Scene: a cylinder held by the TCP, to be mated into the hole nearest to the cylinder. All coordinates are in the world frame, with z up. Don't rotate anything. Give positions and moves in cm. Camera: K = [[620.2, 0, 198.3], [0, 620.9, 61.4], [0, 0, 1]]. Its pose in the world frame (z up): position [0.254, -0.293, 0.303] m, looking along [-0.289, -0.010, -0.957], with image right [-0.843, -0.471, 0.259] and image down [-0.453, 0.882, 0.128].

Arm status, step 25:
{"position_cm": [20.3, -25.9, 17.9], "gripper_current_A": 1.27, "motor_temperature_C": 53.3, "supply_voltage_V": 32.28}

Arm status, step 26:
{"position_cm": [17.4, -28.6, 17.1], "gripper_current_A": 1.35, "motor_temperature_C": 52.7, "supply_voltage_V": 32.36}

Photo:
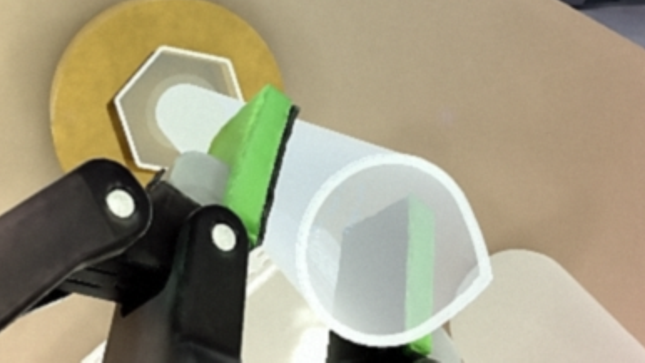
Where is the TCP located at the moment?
[17.4, -28.6, 17.1]
